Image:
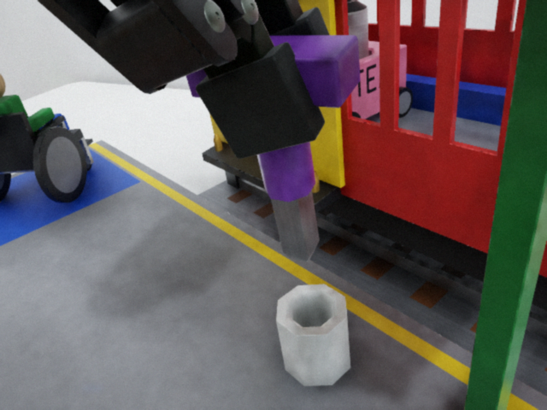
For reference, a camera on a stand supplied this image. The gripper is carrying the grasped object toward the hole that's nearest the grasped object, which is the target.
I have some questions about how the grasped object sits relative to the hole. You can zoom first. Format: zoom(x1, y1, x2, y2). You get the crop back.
zoom(230, 110, 470, 350)
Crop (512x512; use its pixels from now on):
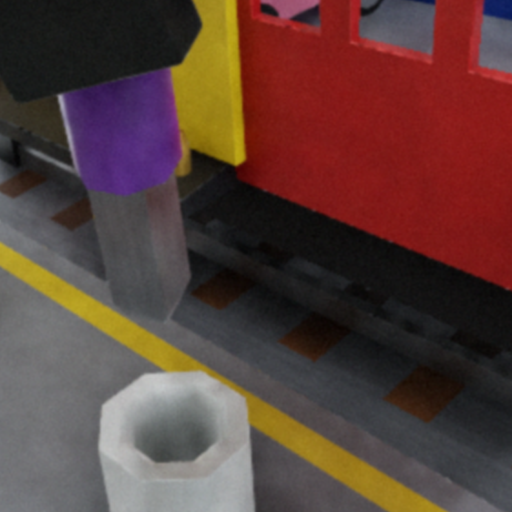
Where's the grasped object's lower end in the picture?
(155, 305)
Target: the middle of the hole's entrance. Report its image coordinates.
(173, 421)
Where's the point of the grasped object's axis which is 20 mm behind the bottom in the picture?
(133, 189)
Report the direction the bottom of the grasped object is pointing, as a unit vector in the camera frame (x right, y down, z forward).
[0.17, 0.77, 0.62]
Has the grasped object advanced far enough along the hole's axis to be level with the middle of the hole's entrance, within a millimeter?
no
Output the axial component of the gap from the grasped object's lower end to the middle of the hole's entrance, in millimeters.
24
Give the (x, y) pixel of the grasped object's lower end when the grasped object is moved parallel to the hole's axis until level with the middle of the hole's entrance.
(171, 433)
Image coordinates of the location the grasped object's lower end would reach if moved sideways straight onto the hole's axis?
(157, 295)
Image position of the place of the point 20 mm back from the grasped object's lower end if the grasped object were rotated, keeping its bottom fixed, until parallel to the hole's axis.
(138, 178)
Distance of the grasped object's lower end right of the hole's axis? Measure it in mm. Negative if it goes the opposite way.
0
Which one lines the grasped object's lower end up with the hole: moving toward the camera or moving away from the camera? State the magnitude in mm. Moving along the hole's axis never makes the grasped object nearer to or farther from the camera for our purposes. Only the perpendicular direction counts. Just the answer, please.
2 mm away
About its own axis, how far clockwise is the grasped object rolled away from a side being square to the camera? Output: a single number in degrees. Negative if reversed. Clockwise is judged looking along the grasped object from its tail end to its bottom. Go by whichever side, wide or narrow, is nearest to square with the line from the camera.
+32
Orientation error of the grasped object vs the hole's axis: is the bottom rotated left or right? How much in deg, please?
2° right
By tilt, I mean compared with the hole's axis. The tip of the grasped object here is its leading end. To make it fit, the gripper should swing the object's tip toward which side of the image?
Left
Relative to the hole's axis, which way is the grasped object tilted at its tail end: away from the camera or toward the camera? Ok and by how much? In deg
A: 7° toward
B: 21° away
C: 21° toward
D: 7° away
A
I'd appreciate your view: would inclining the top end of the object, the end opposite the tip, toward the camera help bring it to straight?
No
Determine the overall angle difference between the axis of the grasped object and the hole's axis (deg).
7
